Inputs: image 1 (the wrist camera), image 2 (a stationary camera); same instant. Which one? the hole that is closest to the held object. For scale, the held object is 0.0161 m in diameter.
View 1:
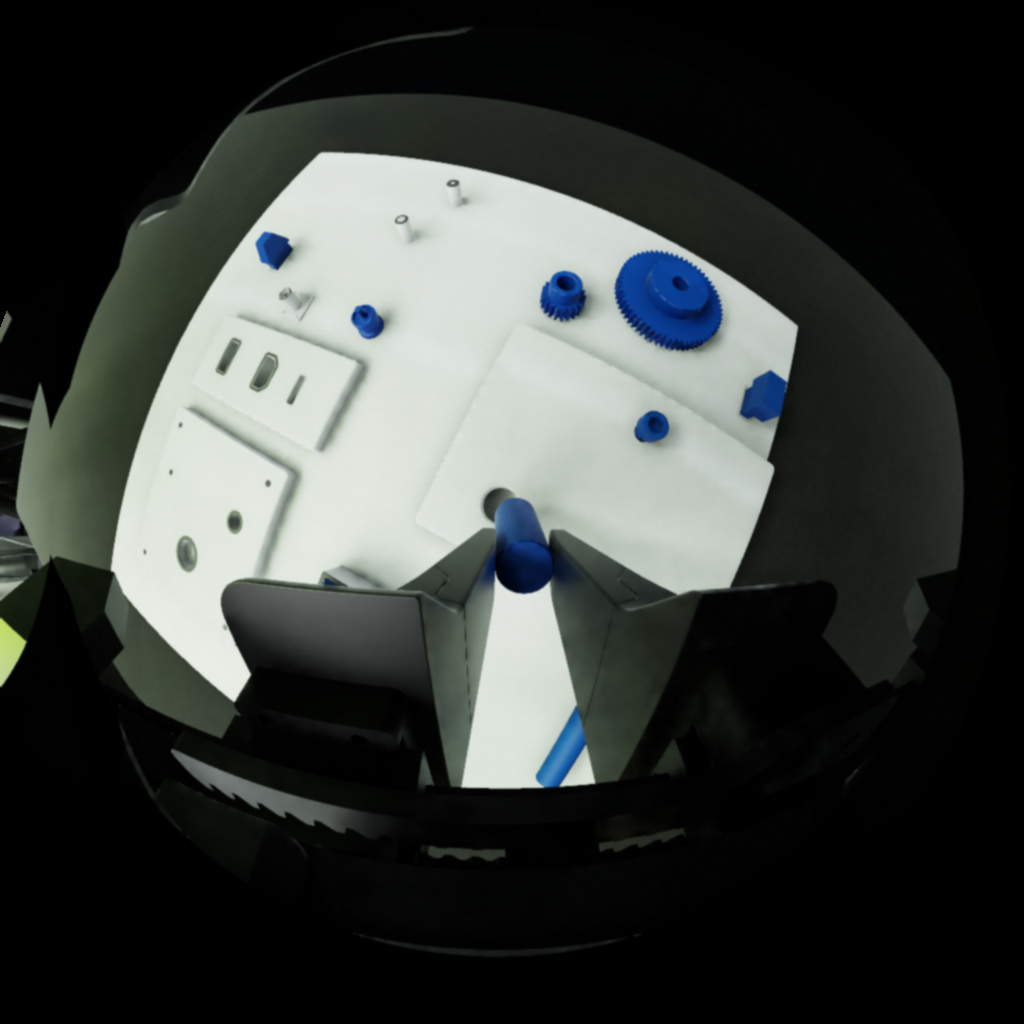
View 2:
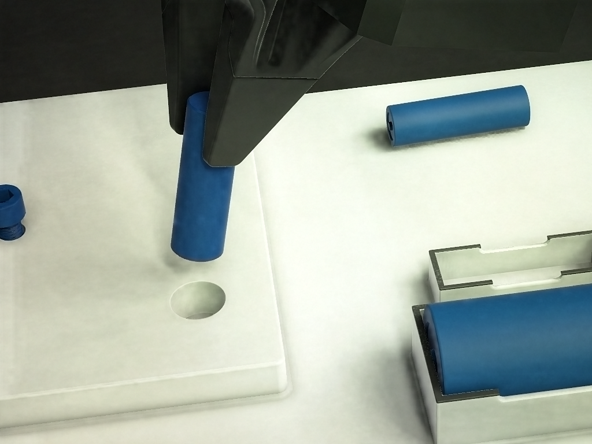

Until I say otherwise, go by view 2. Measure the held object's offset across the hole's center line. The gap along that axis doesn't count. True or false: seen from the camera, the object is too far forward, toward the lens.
False
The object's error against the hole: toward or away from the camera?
Away
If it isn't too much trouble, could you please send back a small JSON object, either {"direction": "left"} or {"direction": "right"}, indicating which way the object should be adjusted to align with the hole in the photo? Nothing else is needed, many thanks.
{"direction": "left"}
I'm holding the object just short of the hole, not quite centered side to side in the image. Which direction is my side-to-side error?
Rightward.
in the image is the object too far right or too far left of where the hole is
too far right
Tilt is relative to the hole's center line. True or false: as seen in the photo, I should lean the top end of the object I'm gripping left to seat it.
True
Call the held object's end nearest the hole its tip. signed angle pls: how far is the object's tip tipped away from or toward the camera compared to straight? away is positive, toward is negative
-8.7°
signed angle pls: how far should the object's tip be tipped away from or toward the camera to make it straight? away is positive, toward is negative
+8.7°
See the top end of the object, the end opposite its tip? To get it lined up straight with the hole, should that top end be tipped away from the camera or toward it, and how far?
Toward the camera, 8.7 degrees.
